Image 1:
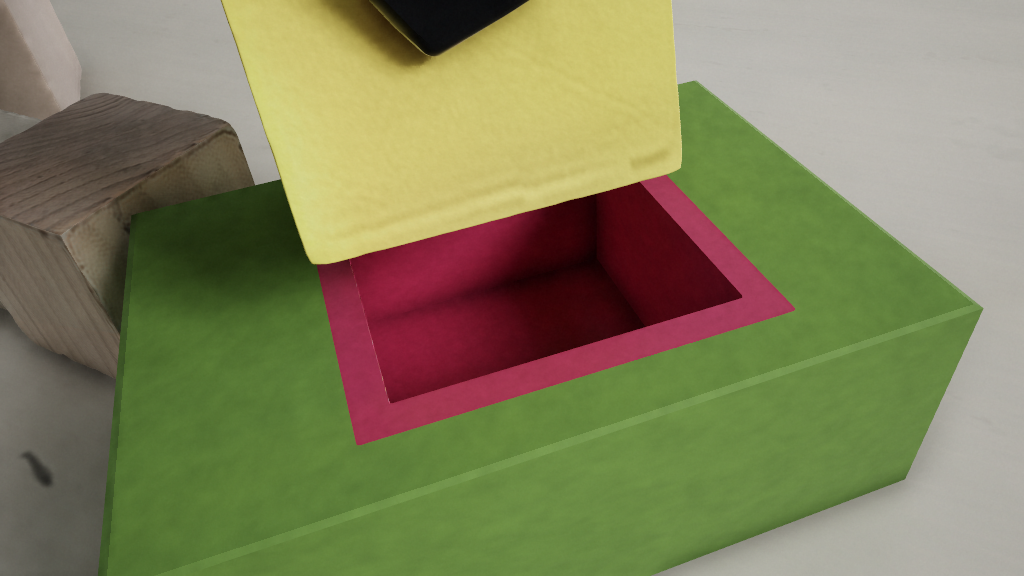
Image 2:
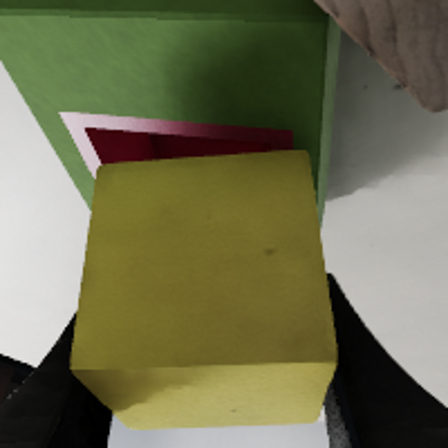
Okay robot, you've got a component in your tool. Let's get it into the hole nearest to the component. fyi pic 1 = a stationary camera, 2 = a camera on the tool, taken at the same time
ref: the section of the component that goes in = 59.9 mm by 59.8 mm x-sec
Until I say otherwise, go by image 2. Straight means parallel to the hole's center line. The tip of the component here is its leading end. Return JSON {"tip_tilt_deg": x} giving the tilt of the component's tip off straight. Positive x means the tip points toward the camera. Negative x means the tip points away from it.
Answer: {"tip_tilt_deg": -6}
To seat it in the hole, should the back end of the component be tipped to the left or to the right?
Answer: left
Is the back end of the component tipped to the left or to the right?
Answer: right
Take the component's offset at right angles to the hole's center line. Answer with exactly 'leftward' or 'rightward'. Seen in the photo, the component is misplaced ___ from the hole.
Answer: rightward
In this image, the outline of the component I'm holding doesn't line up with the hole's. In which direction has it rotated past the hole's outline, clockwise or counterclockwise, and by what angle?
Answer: Clockwise, 2°.
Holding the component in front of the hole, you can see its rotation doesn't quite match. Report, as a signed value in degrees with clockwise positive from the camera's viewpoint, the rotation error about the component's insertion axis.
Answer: +2 degrees
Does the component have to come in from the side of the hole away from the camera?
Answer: No
